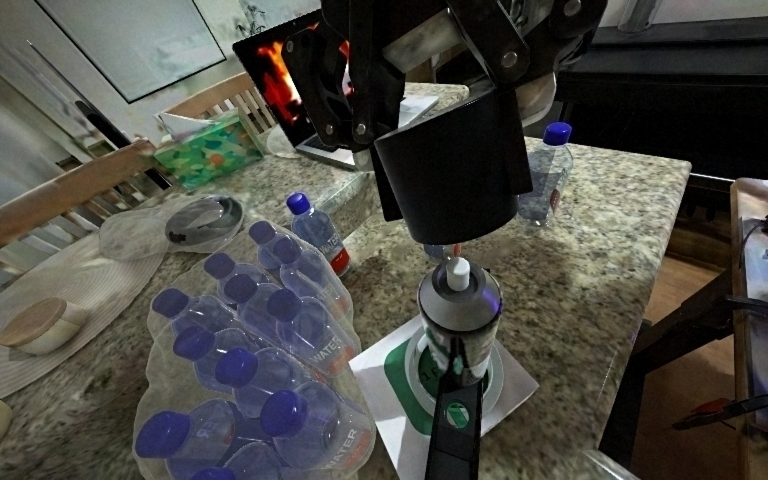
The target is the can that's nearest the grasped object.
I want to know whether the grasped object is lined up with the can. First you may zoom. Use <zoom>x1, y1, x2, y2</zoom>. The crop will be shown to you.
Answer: <zoom>400, 90, 590, 280</zoom>
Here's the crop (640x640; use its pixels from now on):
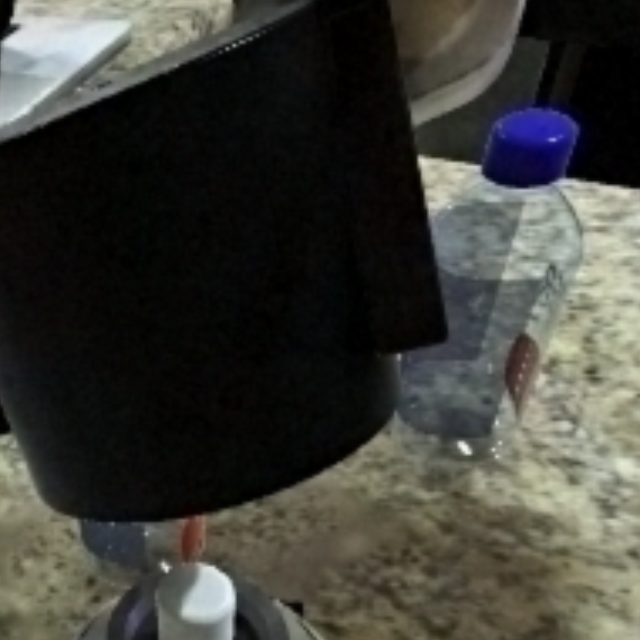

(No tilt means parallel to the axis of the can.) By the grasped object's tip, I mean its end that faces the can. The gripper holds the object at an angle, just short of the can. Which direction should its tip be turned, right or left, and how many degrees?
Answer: Left, 15 degrees

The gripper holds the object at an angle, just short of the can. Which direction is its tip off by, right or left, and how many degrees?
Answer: Right, 15 degrees

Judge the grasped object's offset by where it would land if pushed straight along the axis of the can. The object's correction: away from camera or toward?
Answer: Toward the camera.

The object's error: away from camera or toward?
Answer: Away from the camera.

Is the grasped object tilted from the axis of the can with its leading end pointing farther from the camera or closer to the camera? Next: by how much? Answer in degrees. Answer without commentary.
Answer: 20° closer
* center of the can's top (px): x=194, y=589
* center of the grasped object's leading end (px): x=203, y=426
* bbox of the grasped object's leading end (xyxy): [34, 346, 402, 525]
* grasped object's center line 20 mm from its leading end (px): x=164, y=296
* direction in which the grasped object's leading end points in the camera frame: [0.38, 0.84, 0.39]
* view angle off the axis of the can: 35°
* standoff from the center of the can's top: 25.5 mm
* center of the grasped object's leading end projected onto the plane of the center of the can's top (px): x=203, y=537
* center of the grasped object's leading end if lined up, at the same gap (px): x=193, y=481
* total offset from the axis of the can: 10.7 mm
